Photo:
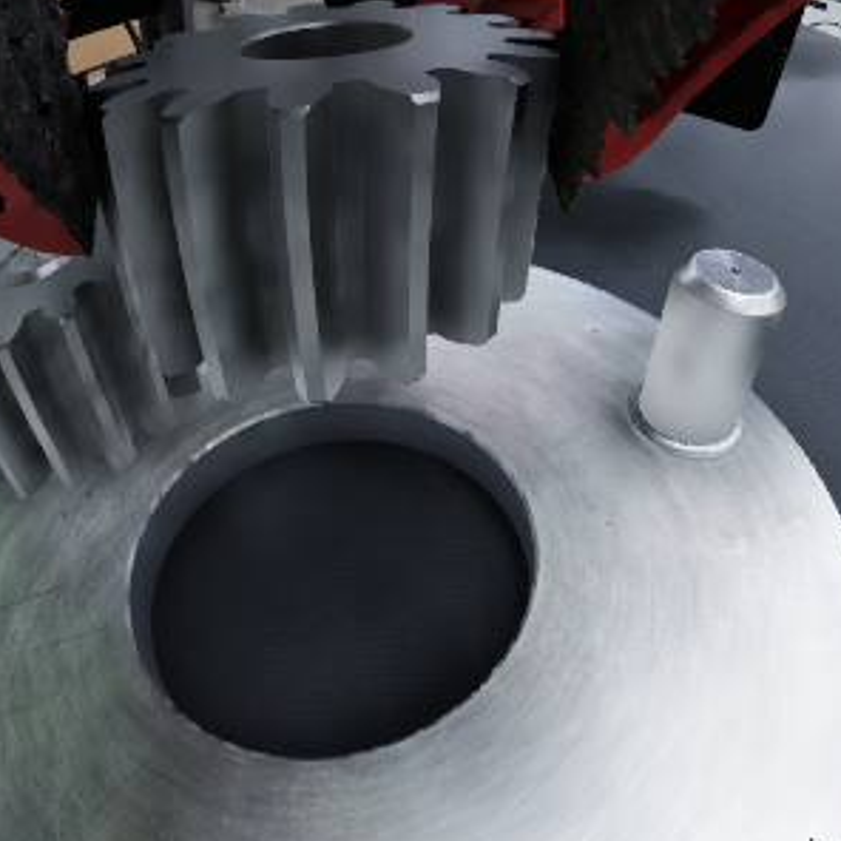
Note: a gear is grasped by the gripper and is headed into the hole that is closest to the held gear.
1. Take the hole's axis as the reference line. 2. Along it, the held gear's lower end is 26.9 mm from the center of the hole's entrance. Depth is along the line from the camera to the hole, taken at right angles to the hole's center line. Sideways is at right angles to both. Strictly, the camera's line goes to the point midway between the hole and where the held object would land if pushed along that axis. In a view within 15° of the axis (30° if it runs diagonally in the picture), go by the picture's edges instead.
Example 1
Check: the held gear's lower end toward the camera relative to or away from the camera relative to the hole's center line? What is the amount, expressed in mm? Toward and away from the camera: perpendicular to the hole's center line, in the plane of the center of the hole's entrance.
Away, 14.7 mm
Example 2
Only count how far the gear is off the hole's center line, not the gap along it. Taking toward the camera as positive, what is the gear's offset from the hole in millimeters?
-14.7 mm
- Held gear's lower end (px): (328, 273)
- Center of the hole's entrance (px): (322, 547)
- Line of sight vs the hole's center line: 37°
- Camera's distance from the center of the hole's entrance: 8.4 cm
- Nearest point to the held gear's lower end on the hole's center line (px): (280, 369)
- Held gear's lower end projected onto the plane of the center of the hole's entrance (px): (350, 449)
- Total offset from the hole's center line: 15.9 mm
